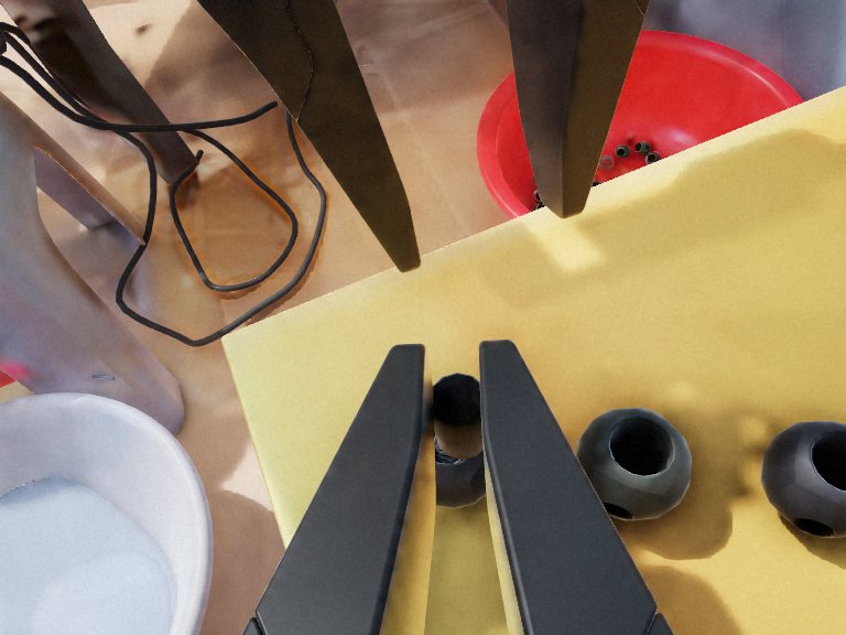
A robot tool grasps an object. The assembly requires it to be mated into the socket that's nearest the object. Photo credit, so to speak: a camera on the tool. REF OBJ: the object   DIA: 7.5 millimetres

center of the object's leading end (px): (462,434)
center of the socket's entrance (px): (448,435)
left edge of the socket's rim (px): (419,439)

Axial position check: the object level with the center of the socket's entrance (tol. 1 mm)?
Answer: no
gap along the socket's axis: 8 mm
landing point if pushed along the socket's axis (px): (465,455)

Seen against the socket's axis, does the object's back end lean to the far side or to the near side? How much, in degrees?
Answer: near side, 0.5°

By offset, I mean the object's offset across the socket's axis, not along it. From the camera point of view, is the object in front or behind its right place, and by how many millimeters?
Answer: In front, 4 mm

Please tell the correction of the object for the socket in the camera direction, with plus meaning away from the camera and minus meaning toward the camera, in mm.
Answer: +4 mm

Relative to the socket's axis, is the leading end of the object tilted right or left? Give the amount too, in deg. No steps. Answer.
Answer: right, 0.7°
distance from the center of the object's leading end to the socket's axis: 4 mm
